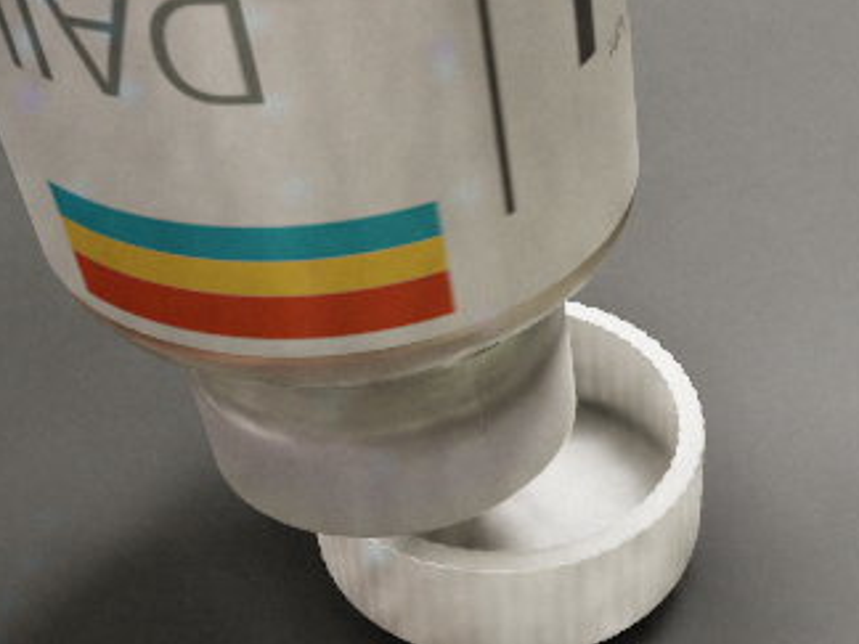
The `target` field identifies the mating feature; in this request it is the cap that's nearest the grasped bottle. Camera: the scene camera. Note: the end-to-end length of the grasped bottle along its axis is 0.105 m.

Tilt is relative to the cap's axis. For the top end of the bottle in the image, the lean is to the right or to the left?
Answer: left

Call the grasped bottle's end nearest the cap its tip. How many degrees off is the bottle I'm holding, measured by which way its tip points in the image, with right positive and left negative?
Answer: 4°

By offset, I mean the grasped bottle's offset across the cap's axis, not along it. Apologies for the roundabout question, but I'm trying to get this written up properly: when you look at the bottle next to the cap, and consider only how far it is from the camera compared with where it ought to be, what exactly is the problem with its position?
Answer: It's too close to the camera

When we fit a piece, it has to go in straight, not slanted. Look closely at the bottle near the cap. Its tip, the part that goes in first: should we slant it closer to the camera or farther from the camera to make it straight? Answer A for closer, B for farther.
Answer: B

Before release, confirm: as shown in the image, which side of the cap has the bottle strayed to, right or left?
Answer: Left

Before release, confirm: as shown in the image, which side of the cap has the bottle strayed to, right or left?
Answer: Left
